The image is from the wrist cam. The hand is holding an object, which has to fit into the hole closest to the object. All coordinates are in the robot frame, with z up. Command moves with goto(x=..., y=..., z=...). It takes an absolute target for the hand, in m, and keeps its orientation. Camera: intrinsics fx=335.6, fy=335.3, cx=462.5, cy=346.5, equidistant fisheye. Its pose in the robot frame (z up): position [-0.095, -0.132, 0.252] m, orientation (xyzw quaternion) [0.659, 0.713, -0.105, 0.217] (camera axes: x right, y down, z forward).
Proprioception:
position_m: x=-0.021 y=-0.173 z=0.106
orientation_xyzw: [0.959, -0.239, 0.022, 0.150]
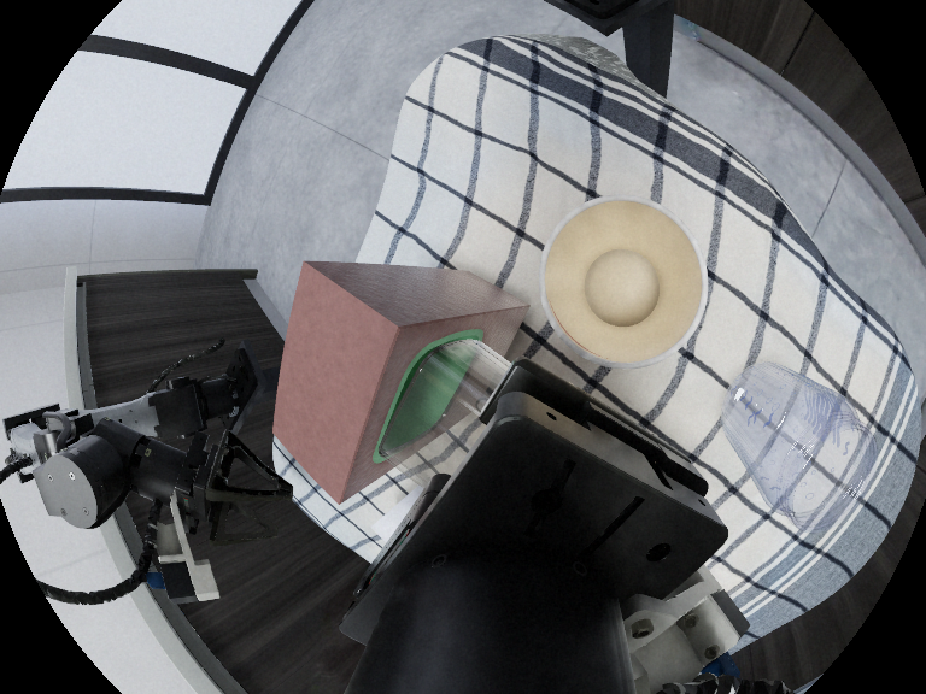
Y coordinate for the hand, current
-0.173 m
